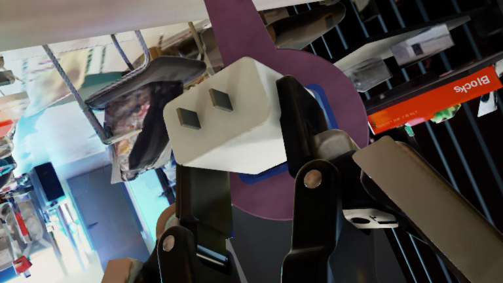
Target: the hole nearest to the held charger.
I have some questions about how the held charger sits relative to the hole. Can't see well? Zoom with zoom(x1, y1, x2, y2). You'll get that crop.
zoom(190, 0, 420, 230)
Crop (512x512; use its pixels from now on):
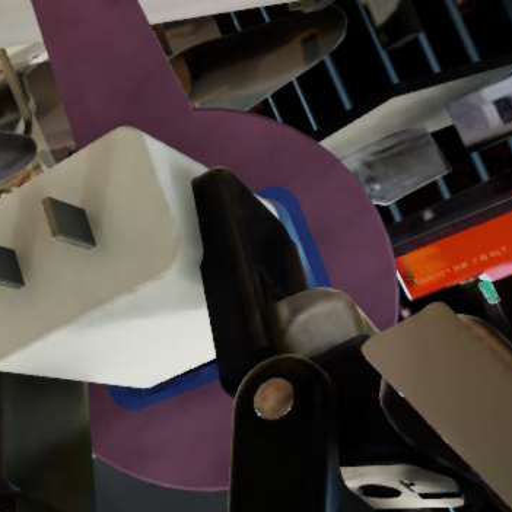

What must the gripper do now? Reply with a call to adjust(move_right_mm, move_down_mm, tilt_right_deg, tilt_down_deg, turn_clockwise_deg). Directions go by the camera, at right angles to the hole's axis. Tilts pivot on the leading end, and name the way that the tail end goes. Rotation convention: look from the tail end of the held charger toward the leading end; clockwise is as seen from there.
adjust(-0.1, 0.4, 24, 8, 1)

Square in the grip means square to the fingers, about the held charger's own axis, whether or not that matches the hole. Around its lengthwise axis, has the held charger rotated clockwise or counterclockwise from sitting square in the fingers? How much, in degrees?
0°

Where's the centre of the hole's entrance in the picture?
[203, 299]

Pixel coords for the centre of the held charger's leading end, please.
[202, 297]

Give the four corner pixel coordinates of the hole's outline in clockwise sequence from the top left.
[76, 275], [279, 191], [334, 325], [129, 407]

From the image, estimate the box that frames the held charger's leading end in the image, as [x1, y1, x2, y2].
[100, 193, 317, 397]

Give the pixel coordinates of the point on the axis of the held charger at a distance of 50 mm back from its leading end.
[44, 248]

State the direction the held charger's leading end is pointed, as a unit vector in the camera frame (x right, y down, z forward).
[0.50, 0.12, 0.86]

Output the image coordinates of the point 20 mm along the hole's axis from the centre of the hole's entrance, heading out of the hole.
[200, 299]

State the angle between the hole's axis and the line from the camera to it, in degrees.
2°

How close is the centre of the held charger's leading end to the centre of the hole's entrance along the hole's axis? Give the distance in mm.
Hard to tell when looking along the axis: roughly 0 to 13 mm. A side view would settle it.

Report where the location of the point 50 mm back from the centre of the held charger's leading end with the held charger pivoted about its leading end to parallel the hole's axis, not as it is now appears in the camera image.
[190, 296]
